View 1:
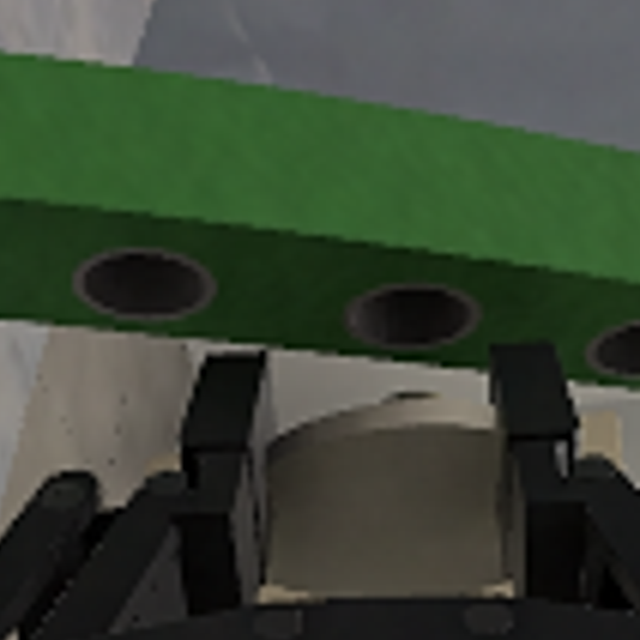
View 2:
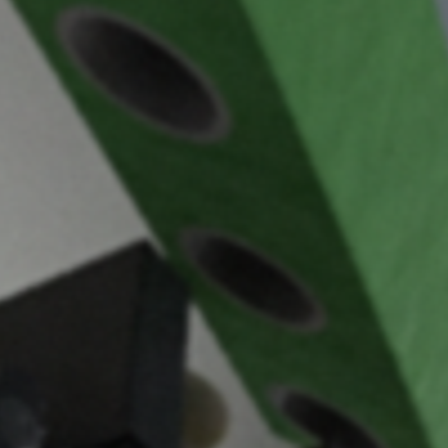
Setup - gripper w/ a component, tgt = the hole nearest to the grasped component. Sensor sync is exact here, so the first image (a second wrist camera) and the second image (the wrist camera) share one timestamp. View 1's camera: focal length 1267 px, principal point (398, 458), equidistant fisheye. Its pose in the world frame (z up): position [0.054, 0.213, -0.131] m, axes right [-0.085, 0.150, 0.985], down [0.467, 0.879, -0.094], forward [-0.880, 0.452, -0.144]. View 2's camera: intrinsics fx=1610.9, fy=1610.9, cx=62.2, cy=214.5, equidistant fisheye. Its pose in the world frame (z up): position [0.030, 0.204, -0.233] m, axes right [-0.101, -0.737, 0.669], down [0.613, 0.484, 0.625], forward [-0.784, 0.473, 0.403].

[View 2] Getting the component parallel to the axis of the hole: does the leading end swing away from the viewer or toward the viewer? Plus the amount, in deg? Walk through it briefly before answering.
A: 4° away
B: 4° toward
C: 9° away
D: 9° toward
If it were straight, the component would be seen about 75° from end-on
It's seen about 71° from end-on
Its rear end leans 75 - 71 = 4° toward the viewer, so its leading end points away from the viewer
So: B
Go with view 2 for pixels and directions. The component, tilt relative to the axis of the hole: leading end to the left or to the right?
Left
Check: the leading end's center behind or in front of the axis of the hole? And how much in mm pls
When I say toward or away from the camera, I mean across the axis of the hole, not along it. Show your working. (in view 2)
View 2: leading end at (187, 376), hole at (251, 280)
View 1: leading end at (413, 404), hole at (411, 317)
Let g be the gap along the axis, d the offset away from view 2's camera, and s the offset to the right in view 2
s ≈ -0.1 mm
In view 2 it looks 11.4 mm out along the axis: 0.95 g + 0.32 d = 11.4
In view 1 it looks -0.2 mm across the axis (right is positive): 0.64 d + 0.76 s = -0.2
Solving: g = 12.1 mm, d = -0.2 mm
So: In front, 0.2 mm
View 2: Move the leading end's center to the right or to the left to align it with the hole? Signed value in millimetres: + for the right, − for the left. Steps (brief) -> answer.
Leading end at (187, 376), hole at (251, 280)
Gap along the axis ≈ 12.1 mm
Pushed straight in, it lands at (250, 279)
Its miss has a component of 1.4 px to the left
Scale that way ≈ 9.86 px/mm
Offset = 1.4 / 9.86 = 0.1 mm
So: 0.1
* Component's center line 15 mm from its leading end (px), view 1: (419, 514)
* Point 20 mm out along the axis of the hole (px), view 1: (417, 464)
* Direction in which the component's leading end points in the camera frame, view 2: [0.49, -0.79, 0.37]
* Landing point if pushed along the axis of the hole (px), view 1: (410, 318)
